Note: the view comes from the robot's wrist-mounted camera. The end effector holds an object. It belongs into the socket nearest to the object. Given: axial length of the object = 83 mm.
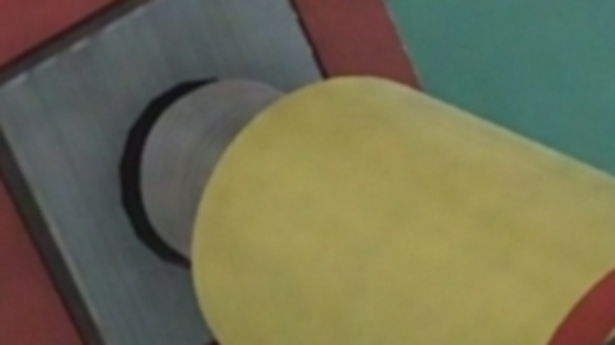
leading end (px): (212, 161)
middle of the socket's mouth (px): (205, 174)
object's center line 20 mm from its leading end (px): (332, 229)
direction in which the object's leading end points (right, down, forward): [-0.52, -0.17, 0.84]
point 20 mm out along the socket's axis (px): (342, 189)
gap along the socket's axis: 0.37 cm
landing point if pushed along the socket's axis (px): (188, 159)
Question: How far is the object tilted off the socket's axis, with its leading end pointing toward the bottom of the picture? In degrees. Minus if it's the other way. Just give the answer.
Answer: -11
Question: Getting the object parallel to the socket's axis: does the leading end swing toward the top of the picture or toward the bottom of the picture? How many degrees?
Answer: 11° down
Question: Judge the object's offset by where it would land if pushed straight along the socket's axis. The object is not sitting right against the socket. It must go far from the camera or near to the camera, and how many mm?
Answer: Far from the camera, by 1.6 mm.
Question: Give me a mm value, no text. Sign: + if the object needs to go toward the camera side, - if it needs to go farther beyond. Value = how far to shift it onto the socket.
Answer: -1.6
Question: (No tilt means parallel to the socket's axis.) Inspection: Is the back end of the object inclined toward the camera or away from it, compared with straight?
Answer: The back end is inclined 3° toward the camera.
